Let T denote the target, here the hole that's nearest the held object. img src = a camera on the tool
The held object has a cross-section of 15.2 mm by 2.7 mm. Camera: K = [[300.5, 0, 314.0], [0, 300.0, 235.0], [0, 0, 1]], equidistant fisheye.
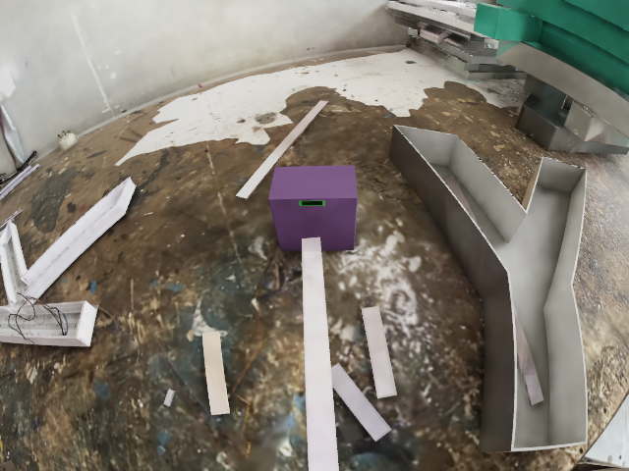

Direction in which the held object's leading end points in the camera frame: [-0.04, -0.67, 0.74]
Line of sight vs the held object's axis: 43 degrees
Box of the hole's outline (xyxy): [301, 201, 322, 205]
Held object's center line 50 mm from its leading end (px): (313, 287)

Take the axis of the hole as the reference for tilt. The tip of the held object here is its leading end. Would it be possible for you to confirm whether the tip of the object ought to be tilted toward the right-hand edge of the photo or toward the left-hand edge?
It ought to be tilted toward the right-hand edge.
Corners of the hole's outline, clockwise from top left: (301, 201), (322, 201), (322, 205), (301, 205)
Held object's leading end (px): (311, 239)
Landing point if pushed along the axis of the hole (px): (312, 219)

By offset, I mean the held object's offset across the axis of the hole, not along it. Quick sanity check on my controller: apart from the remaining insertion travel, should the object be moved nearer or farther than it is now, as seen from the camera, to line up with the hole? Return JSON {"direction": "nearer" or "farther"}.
{"direction": "nearer"}
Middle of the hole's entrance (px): (312, 203)

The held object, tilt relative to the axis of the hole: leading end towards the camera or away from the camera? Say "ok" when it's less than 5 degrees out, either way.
Away

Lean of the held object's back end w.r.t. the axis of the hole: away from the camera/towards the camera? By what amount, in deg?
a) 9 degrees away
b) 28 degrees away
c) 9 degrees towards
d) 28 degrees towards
c
